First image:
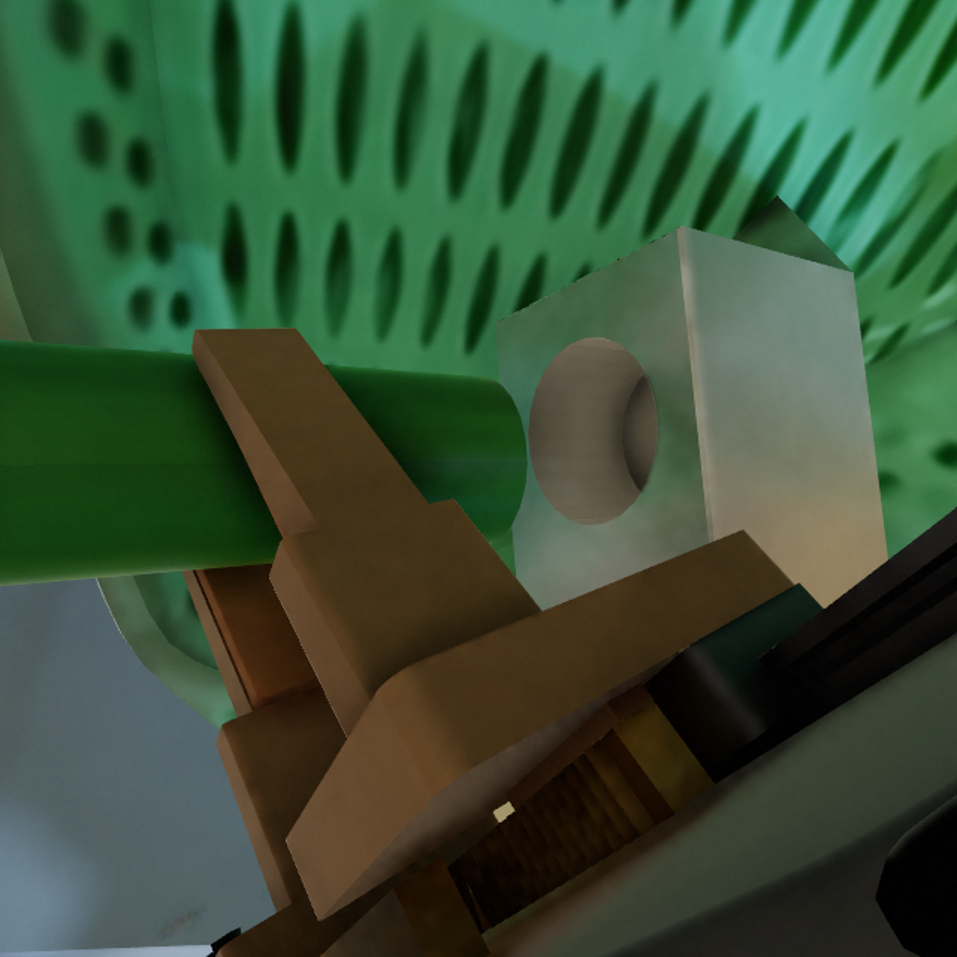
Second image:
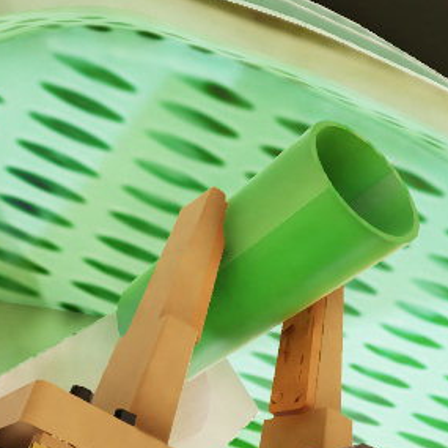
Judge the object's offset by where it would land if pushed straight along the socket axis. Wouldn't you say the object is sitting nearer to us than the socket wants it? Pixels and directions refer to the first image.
No
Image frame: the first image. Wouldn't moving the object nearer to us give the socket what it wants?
Yes
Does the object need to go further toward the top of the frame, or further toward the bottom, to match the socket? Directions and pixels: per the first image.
Further toward the top
